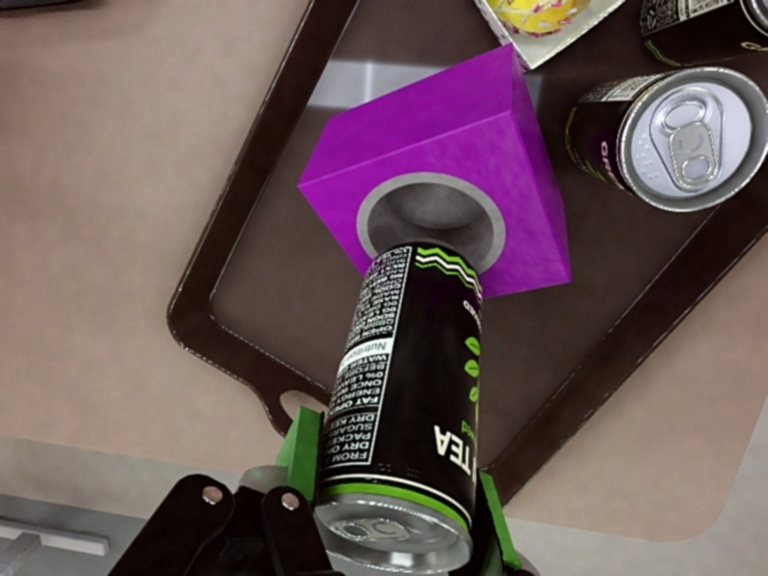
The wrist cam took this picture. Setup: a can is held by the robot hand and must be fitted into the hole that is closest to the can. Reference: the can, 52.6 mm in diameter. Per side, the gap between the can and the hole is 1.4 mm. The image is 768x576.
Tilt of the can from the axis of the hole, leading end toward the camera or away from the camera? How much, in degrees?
Away, 4 degrees
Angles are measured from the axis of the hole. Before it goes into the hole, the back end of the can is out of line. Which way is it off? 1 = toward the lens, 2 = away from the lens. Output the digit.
1
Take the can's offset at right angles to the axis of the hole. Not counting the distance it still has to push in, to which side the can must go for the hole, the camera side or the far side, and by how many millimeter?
To the camera side, 21 mm.
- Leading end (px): [424, 273]
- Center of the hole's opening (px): [429, 234]
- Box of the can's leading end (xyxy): [378, 236, 472, 306]
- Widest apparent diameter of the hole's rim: 127 px
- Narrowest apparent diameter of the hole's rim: 95 px
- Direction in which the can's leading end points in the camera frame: [0.16, -0.69, 0.71]
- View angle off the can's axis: 42 degrees
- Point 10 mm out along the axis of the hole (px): [426, 250]
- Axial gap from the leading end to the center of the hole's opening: 4 mm
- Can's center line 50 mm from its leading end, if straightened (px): [409, 363]
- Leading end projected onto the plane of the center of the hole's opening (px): [425, 268]
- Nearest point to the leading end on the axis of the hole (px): [428, 240]
